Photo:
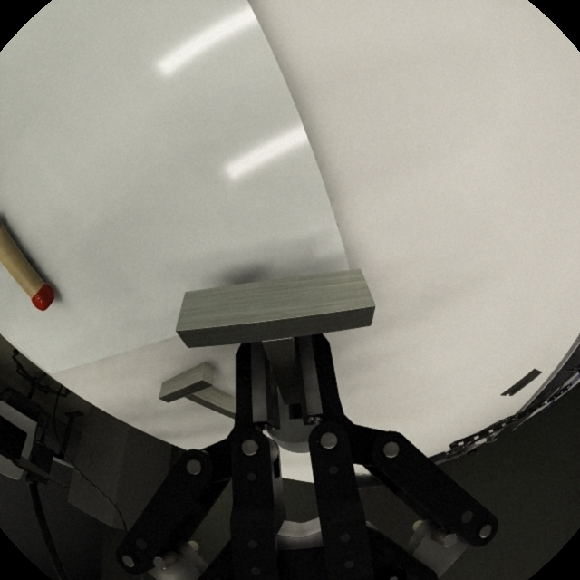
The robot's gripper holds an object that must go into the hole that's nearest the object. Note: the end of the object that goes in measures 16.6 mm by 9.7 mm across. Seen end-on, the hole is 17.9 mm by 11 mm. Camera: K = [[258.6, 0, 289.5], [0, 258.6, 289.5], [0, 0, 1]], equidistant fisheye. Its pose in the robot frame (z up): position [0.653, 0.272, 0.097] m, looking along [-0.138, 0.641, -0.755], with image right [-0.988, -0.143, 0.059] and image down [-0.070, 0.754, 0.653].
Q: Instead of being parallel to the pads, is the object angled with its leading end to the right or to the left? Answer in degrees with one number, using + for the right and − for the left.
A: 1

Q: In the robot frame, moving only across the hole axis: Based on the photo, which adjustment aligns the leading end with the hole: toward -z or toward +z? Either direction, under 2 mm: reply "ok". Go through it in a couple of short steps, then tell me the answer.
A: Move to the right ≈ 0.4 mm, along [-0.95, -0.27, -0.18]
Move away from the viewer ≈ 0.6 mm, along [0.17, 0.05, -0.98]
z: 0.4 × -0.18 + 0.6 × -0.98 = -0.7 mm
Final answer: ok

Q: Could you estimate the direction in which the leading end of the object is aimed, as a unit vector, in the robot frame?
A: [-0.25, 0.97, -0.07]

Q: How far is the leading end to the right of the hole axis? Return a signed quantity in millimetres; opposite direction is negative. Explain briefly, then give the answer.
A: Leading end at [292, 389], hole at [297, 404]
Gap along the axis ≈ 22.2 mm
Pushed straight in, it lands at [297, 405]
Its miss has a component of 0.6 px to the left
Scale that way ≈ 1.71 px/mm
Offset = 0.6 / 1.71 = 0.4 mm
Final answer: -0.4

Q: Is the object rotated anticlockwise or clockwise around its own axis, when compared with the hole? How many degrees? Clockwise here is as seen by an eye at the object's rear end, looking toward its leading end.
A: 2° anticlockwise

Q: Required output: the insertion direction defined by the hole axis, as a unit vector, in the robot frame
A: [-0.28, 0.96, 0.00]

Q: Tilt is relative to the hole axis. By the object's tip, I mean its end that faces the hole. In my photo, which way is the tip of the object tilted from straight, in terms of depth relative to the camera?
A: Away from the camera
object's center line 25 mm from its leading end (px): [287, 367]
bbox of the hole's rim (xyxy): [288, 390, 308, 419]
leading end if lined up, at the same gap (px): [293, 388]
